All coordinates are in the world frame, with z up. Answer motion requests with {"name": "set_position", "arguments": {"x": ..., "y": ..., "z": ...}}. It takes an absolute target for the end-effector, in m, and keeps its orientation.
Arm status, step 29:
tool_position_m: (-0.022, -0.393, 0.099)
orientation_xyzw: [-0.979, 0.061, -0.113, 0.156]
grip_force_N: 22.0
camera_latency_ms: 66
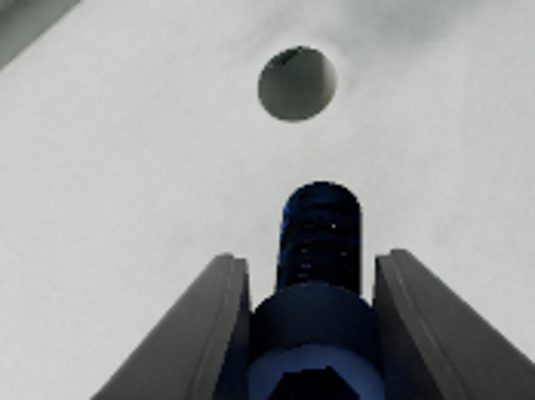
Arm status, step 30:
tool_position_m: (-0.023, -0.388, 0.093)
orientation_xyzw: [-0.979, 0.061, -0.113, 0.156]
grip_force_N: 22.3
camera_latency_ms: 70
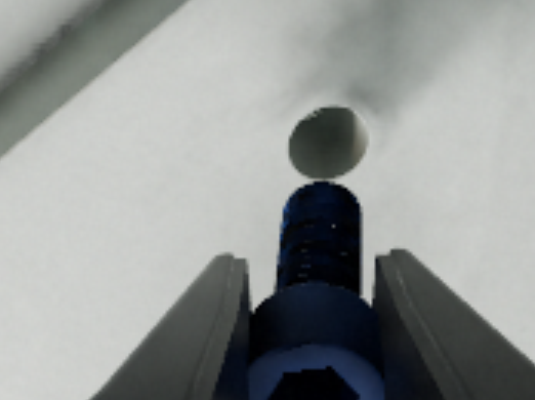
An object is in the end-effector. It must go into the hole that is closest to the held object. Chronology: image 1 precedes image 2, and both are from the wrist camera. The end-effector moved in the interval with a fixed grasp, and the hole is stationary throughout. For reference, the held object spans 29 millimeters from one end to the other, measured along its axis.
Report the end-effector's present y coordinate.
-0.388
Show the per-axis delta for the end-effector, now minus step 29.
(-0.001, 0.005, -0.006)
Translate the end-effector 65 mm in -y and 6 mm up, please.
{"name": "set_position", "arguments": {"x": -0.023, "y": -0.453, "z": 0.099}}
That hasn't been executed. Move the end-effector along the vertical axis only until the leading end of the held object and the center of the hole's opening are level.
{"name": "set_position", "arguments": {"x": -0.023, "y": -0.388, "z": 0.082}}
